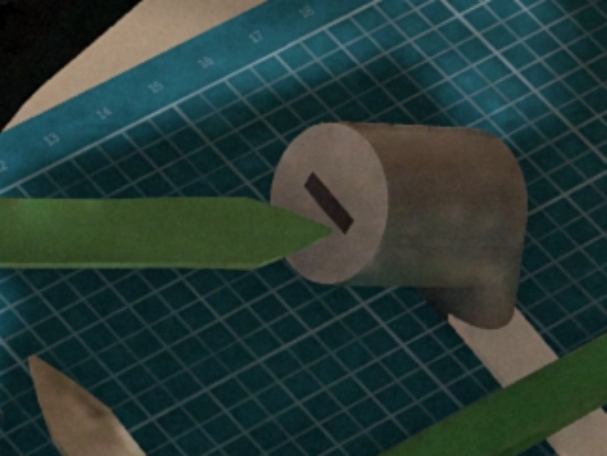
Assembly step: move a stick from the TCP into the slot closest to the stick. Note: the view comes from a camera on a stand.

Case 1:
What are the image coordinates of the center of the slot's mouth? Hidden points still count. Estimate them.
[328, 203]
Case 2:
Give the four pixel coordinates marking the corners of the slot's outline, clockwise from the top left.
[312, 170], [354, 220], [344, 235], [302, 186]
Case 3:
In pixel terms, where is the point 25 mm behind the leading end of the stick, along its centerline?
[188, 231]
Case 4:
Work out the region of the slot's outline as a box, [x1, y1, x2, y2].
[302, 170, 354, 235]
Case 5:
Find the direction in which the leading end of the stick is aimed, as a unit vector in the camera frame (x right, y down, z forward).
[0.77, 0.01, 0.63]
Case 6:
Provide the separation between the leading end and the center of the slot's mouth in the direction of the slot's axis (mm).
1.8 mm
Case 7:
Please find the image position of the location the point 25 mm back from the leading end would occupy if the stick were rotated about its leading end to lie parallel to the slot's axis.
[209, 230]
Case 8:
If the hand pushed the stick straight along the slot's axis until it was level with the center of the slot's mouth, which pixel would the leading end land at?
[337, 233]
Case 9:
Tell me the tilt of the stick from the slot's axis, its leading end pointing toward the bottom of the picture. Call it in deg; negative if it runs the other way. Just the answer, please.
-1
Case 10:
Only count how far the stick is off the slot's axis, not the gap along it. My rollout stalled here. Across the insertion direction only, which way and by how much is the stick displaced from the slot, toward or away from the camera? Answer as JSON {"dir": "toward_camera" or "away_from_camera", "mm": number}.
{"dir": "toward_camera", "mm": 1.9}
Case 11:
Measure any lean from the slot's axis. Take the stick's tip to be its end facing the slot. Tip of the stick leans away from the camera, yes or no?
No
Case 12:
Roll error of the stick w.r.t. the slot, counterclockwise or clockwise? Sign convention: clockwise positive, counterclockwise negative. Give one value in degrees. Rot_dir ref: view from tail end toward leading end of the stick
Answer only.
27
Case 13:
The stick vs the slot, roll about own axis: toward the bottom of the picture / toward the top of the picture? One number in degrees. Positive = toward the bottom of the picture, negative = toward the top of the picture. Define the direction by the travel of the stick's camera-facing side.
27
